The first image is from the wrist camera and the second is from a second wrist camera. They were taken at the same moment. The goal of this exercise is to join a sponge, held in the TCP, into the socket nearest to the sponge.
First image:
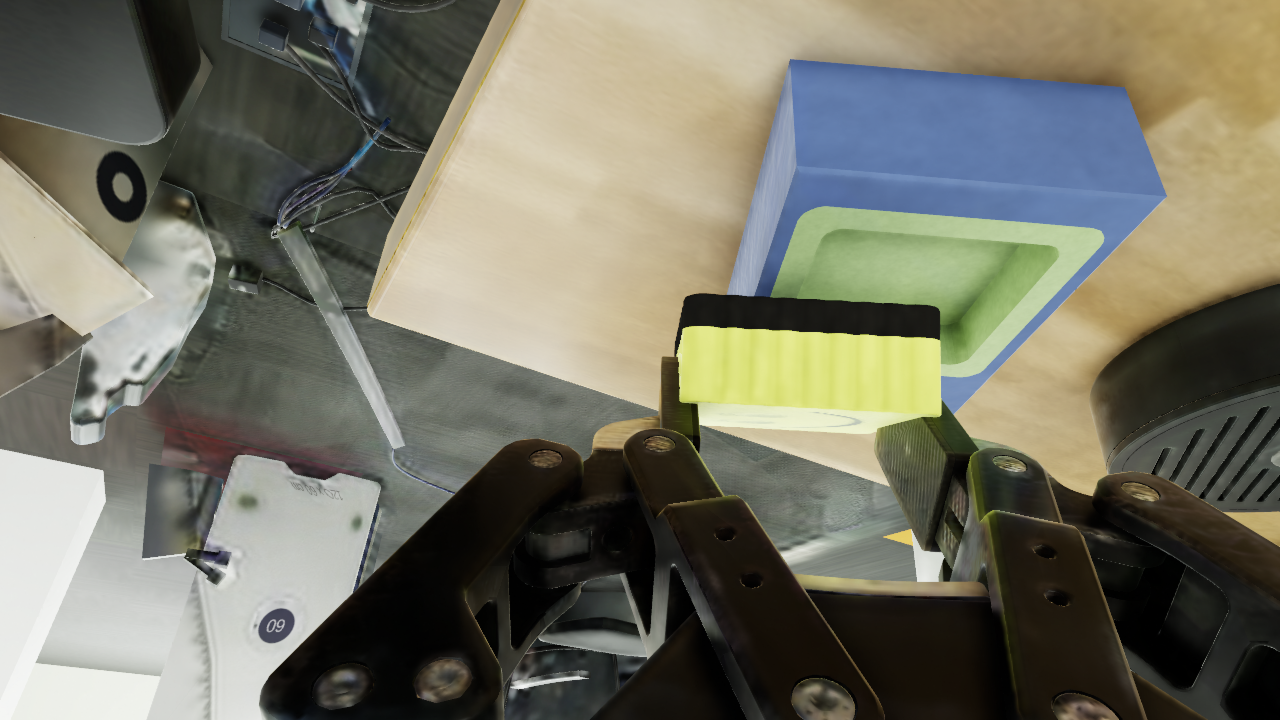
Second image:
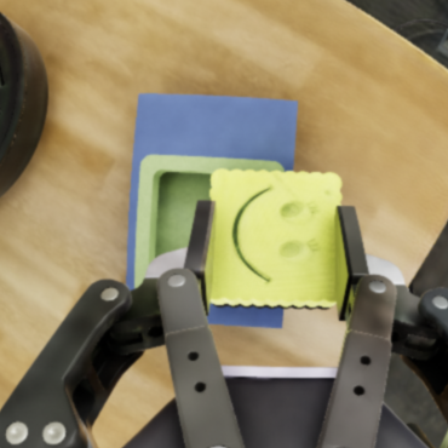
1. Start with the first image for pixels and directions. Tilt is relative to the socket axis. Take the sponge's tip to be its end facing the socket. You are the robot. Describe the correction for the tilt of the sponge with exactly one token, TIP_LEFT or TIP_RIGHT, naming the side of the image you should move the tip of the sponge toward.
TIP_LEFT
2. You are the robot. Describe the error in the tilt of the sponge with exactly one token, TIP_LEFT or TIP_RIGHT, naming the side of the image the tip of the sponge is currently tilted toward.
TIP_RIGHT
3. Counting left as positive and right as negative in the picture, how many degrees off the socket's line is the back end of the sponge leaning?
5°
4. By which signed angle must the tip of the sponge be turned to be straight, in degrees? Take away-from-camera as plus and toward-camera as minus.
+19°
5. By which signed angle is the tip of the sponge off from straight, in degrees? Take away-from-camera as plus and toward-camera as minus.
-19°
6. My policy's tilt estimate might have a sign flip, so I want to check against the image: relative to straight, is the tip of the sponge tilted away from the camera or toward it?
The tip is tilted toward the camera.
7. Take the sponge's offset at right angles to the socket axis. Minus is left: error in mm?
-25.7 mm
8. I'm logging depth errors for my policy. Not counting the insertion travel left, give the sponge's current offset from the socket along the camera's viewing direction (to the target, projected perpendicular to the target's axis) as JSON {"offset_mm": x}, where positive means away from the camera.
{"offset_mm": -14.0}
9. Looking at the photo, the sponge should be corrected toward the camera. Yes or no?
No
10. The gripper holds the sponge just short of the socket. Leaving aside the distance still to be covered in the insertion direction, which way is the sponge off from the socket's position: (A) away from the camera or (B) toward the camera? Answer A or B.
B
